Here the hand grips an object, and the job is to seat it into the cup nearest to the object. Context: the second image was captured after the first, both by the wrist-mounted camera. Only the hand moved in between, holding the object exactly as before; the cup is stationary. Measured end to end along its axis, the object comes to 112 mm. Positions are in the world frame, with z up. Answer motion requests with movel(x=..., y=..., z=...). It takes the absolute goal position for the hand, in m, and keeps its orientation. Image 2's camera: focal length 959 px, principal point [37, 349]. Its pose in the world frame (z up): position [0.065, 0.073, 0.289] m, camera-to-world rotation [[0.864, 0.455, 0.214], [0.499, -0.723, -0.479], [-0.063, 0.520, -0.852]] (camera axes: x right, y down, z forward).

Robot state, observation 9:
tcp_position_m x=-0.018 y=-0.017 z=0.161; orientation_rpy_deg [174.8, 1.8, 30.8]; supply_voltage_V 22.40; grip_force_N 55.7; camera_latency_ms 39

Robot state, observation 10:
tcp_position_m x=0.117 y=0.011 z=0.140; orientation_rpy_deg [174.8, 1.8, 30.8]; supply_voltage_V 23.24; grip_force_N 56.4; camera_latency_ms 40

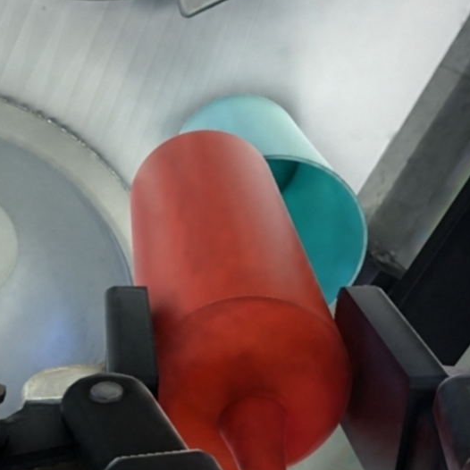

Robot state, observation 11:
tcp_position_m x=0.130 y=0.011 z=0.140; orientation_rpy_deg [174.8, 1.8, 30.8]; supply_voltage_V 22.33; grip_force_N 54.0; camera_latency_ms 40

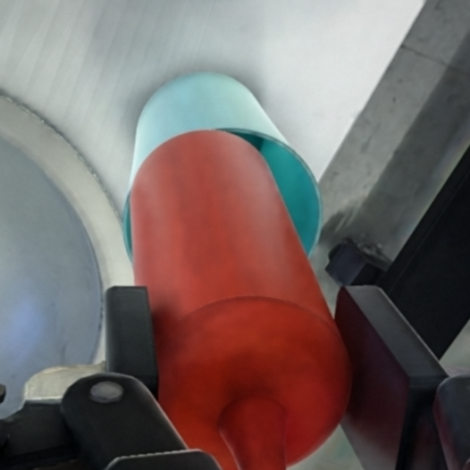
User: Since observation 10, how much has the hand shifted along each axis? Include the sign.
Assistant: x=0.013 y=0.000 z=0.000

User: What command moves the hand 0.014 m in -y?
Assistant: movel(x=0.130, y=-0.003, z=0.140)

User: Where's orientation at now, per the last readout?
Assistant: [174.8, 1.8, 30.8]
